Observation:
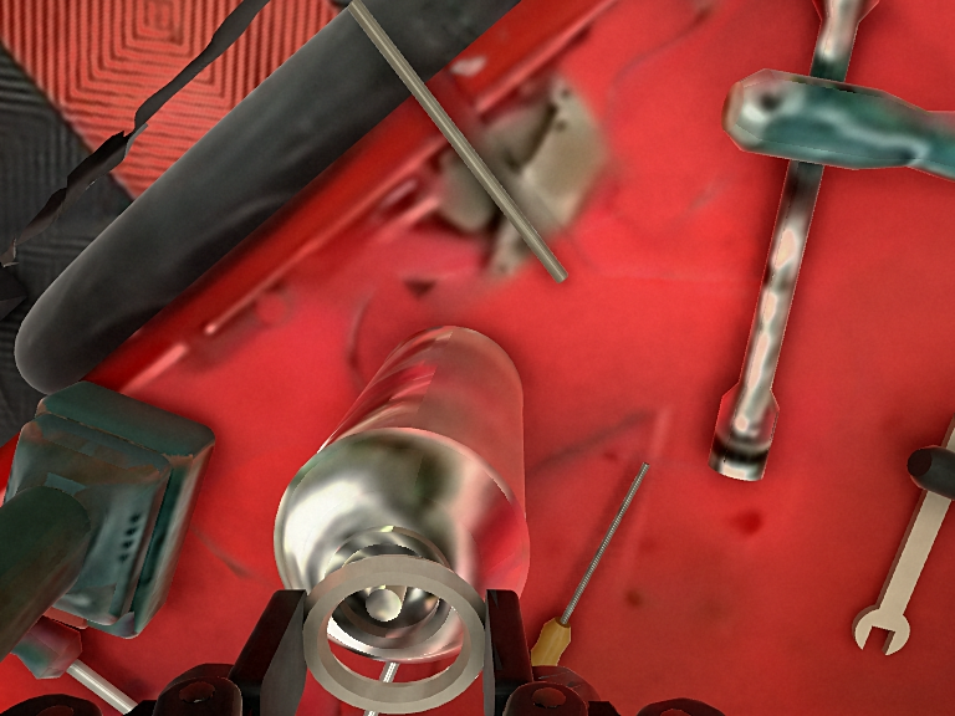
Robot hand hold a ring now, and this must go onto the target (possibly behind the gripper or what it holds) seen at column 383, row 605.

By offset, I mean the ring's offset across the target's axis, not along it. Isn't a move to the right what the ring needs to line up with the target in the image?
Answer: No

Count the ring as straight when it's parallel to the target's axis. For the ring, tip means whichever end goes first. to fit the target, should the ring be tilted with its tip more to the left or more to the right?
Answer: right

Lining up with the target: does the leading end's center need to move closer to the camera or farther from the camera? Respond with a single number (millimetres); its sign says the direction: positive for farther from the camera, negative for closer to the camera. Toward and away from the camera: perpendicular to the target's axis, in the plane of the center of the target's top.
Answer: 0

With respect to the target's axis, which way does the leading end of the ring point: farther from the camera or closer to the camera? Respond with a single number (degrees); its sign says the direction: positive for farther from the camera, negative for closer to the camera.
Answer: -9

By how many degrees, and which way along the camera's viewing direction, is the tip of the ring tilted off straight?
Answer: 9° toward the camera

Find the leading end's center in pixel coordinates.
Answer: [396, 627]

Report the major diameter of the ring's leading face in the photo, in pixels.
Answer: 187

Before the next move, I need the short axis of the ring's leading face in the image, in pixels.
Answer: 145

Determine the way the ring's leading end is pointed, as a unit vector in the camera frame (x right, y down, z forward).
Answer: [-0.02, -0.39, 0.92]

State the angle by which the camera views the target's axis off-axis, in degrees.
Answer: 33

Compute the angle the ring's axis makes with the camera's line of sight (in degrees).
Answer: 43

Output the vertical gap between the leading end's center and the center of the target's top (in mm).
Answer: 6

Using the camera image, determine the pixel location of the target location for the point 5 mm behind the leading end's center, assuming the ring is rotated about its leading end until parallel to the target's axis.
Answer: [392, 640]

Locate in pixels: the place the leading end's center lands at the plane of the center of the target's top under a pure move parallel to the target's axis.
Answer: [401, 610]

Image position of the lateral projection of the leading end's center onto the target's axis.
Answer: [378, 621]
